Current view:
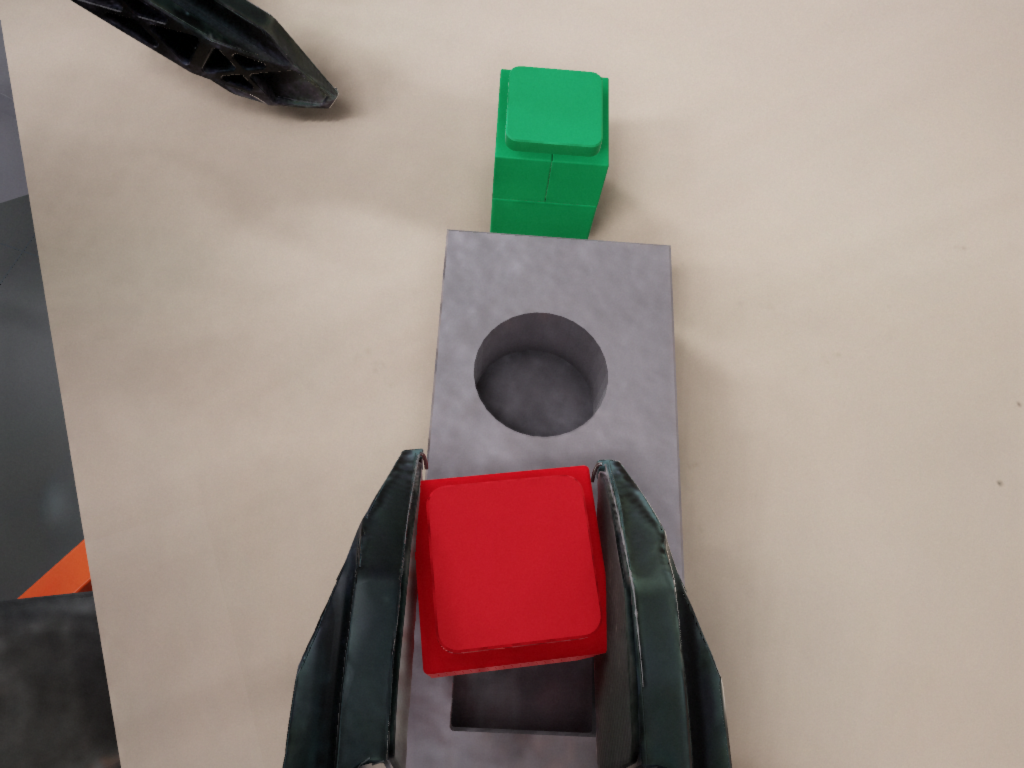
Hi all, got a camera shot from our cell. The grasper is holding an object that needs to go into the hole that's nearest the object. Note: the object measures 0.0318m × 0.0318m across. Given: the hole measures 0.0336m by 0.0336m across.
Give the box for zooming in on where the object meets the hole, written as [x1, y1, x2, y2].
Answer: [280, 298, 750, 768]
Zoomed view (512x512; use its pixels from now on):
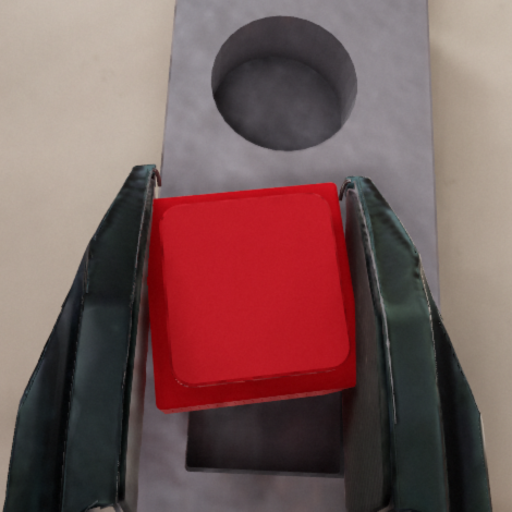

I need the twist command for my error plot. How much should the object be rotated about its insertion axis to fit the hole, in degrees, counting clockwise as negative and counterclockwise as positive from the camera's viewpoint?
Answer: -9.1°

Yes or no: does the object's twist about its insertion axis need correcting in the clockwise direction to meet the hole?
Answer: Yes

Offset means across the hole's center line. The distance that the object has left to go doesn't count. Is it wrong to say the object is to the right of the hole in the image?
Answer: Yes

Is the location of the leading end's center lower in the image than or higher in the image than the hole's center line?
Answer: higher

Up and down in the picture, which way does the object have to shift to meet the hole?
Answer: Down

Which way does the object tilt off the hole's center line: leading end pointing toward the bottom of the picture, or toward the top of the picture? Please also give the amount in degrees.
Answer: up, 0.4 deg

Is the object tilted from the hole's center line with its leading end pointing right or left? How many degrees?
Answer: left, 0.7 deg

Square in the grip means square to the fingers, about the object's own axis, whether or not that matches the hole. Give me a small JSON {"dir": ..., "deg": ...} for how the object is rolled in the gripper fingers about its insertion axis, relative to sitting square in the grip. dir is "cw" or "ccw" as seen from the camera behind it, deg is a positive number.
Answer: {"dir": "ccw", "deg": 8.5}

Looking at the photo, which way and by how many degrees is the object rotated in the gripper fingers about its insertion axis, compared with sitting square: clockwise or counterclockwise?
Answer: counterclockwise, 8.5°

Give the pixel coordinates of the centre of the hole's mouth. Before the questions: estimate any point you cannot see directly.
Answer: (275, 382)

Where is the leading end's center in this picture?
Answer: (237, 318)

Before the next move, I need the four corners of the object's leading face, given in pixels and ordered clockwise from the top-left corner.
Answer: (150, 246), (305, 231), (328, 394), (162, 414)

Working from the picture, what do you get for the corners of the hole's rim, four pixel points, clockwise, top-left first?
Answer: (196, 292), (358, 301), (359, 479), (184, 471)

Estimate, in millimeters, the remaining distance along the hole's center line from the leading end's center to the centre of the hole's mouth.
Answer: Can't tell exactly from nearly end-on: about 0 to 15 mm. A side view would settle it.

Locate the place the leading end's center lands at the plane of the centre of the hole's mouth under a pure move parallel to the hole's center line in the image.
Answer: (236, 322)
